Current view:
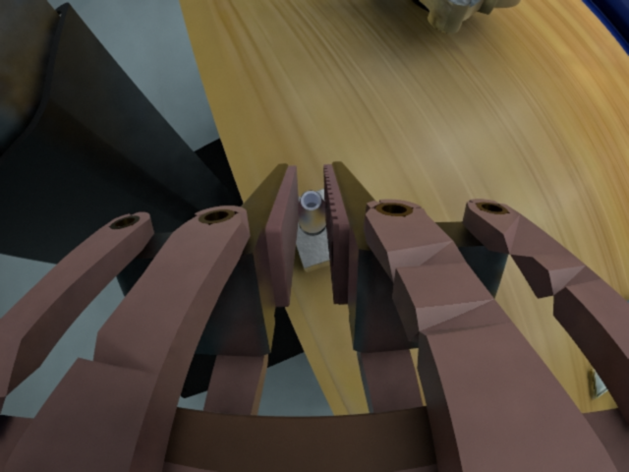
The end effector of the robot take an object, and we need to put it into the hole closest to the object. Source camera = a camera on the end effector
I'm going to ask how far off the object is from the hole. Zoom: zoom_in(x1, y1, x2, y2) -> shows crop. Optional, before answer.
zoom_in(270, 170, 370, 270)
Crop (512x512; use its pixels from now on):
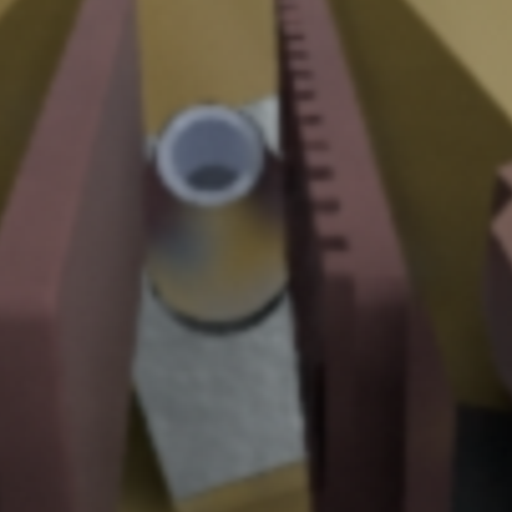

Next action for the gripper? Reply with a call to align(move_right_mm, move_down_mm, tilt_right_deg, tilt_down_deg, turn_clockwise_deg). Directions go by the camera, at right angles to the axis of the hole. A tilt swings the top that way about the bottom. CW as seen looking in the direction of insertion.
align(-0.8, -3.9, -1, 0, 0)

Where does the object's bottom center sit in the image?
(219, 250)

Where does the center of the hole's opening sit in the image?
(219, 264)

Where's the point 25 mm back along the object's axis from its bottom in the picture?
(210, 154)

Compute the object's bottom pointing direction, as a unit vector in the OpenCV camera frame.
[0.02, 0.19, 0.98]

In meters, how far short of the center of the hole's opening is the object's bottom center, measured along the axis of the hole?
Hard to tell when looking along the axis: probably 0.0090 to 0.0240 m. A look from the side would settle it.

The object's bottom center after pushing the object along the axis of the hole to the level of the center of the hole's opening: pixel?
(227, 304)
